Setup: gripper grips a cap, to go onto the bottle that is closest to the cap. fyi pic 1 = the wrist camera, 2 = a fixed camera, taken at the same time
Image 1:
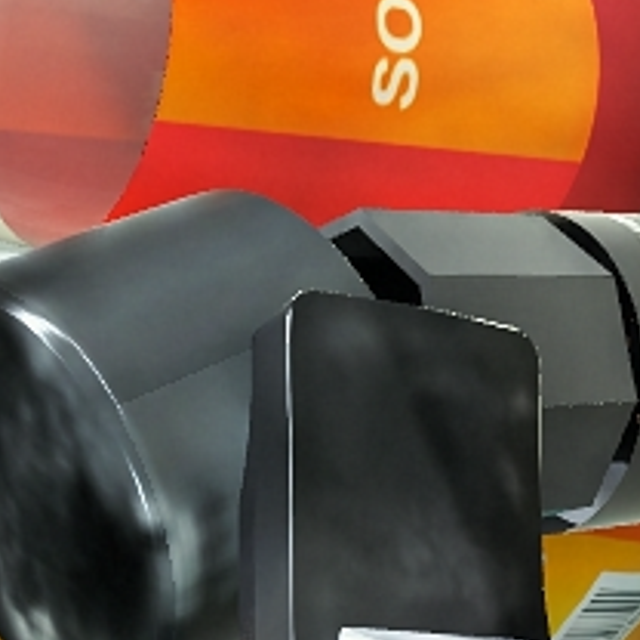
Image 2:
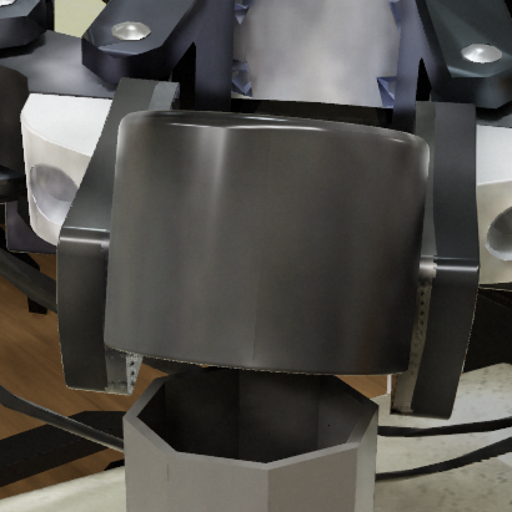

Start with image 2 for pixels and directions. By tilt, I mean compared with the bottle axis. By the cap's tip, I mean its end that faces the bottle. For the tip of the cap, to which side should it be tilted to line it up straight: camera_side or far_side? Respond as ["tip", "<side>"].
["tip", "far_side"]

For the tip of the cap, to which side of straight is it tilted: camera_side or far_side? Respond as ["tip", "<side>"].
["tip", "camera_side"]

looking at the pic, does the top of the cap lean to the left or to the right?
right
